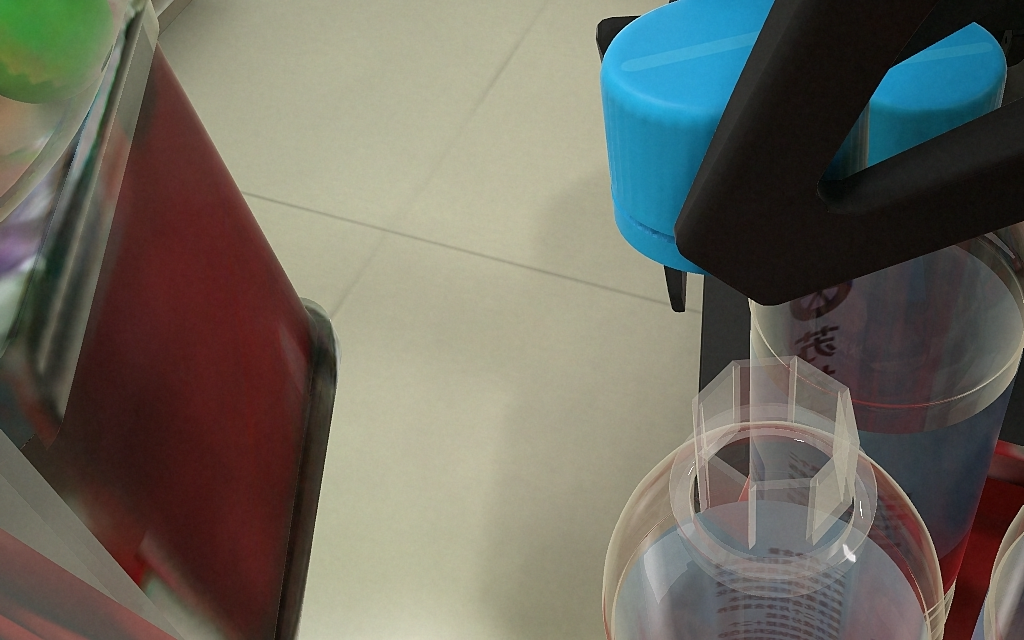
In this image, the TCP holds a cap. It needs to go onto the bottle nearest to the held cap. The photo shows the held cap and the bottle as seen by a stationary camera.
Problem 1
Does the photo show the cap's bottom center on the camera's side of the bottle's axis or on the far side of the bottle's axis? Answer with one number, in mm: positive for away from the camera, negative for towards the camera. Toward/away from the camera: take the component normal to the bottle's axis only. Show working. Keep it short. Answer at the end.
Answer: Bottom at (737, 198), bottle at (773, 420)
Gap along the axis ≈ 42.2 mm
Pushed straight on, it lands at (739, 401)
Its miss has a component of 18.1 px away from the camera
Scale that way ≈ 5.7 px/mm
Offset = 18.1 / 5.7 = 3.2 mm
Answer: 3.2
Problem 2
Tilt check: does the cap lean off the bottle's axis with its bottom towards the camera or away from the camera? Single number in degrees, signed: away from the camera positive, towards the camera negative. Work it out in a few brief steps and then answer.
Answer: Bottom at (737, 198)
20 mm back along its center line: (731, 47)
If it were straight, that would be at (736, 66)
The difference has a component of 22.2 px away from the camera
At about 6.01 px/mm, that's 22.2 / 6.01 = 3.7 mm
Its top leans asin(3.7 / 20) = 11° that way, so its bottom points towards the camera
Answer: -11
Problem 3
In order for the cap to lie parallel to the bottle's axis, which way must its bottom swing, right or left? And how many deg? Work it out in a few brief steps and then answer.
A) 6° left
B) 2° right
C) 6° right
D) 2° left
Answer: Bottom at (737, 198)
20 mm back along its center line: (731, 47)
If it were straight, that would be at (736, 66)
The difference has a component of 6.1 px left
At about 9.46 px/mm, that's 6.1 / 9.46 = 0.6 mm
Its top leans asin(0.6 / 20) = 2° that way, so its bottom points right
Answer: D
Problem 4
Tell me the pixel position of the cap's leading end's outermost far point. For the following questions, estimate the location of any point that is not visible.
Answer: (740, 132)
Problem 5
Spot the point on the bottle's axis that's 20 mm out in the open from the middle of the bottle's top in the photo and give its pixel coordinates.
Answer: (776, 334)
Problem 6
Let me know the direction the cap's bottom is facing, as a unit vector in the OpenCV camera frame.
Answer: [0.15, 0.76, 0.63]
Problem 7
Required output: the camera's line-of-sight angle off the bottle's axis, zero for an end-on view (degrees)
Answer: 34°
